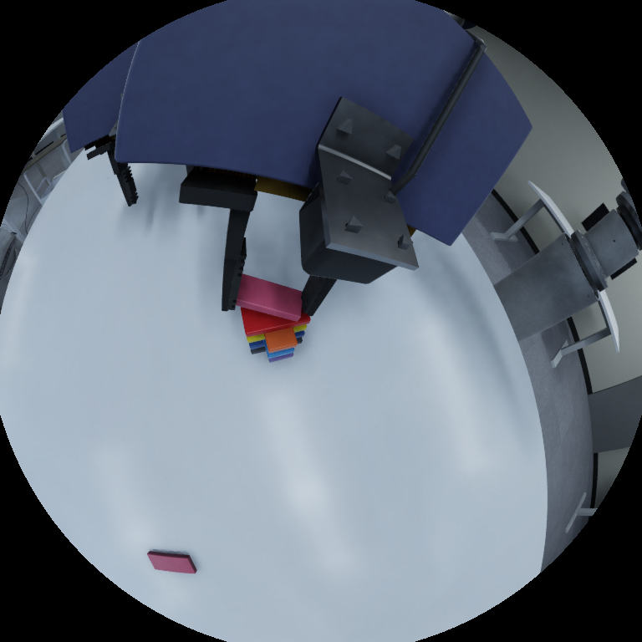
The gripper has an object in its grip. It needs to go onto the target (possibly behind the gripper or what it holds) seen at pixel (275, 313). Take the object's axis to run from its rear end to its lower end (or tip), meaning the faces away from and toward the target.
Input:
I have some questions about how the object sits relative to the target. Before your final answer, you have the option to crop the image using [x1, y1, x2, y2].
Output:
[200, 250, 340, 390]
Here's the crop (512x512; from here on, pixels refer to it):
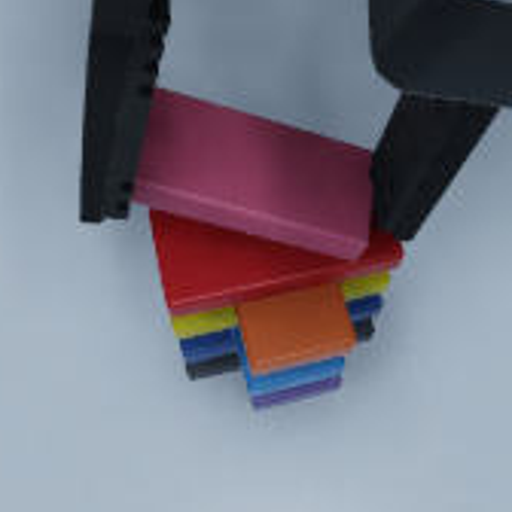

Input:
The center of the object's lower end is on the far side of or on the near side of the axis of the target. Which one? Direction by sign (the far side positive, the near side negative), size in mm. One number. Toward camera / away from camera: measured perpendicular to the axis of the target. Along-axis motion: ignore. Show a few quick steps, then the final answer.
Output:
Lower end at (243, 182), target at (275, 230)
Gap along the axis ≈ 7.6 mm
Pushed straight on, it lands at (243, 202)
Its miss has a component of 28.0 px to the far side
Scale that way ≈ 5.13 px/mm
Offset = 28.0 / 5.13 = 5.5 mm
Final answer: 5.5

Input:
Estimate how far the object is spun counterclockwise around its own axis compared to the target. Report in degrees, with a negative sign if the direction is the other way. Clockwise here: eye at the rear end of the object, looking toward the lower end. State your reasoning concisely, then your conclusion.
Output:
Across its lower end, its midline runs from (121, 148) to (360, 215)
Matched to the target, that would run from (119, 191) to (356, 175)
So it's rolled about 22° clockwise
Final answer: -22

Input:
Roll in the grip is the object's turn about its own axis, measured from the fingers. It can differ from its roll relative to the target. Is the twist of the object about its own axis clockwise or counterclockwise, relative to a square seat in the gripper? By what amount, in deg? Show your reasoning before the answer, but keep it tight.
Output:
Across its lower end, its midline runs from (121, 148) to (360, 215)
Square in the fingers, that would run from (117, 173) to (359, 191)
So it's rolled about 13° clockwise
Final answer: 13 deg clockwise

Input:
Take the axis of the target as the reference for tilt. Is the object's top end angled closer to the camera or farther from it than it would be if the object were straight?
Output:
It's angled farther from the camera.

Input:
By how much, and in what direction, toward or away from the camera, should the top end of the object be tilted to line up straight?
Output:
5° toward the camera

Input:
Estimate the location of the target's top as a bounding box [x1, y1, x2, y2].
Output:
[145, 159, 408, 309]

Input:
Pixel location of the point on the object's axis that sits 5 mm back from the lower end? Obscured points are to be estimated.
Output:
(250, 167)

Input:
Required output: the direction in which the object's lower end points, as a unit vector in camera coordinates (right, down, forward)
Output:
[-0.43, 0.43, 0.79]

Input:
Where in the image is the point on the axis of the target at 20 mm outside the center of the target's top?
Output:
(278, 177)
